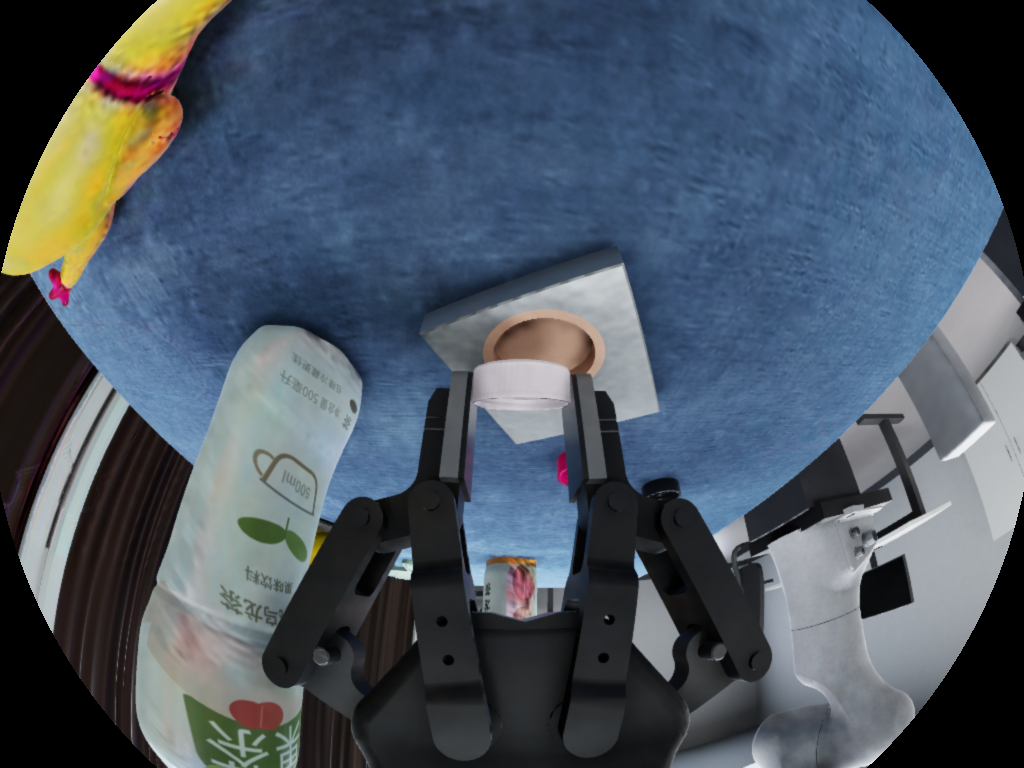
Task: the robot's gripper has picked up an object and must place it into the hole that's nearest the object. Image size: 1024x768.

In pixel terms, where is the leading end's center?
(521, 370)

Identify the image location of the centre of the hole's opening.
(544, 357)

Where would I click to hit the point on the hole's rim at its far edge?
(543, 389)

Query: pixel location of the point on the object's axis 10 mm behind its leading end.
(521, 400)

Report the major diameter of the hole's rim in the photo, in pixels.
102 px

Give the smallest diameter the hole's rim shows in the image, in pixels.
71 px

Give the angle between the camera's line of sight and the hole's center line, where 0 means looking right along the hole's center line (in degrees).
46.4°

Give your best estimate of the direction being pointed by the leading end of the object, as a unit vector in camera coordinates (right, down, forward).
[0.01, -0.98, 0.19]

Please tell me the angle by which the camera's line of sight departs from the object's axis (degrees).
77.1°

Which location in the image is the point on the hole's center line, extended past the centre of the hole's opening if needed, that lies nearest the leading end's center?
(545, 376)

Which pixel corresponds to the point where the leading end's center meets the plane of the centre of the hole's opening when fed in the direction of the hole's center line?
(521, 350)

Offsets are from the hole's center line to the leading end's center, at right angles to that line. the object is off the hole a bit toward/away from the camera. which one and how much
toward, 3.3 mm

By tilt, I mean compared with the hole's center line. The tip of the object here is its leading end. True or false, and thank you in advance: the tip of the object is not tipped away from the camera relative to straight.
True
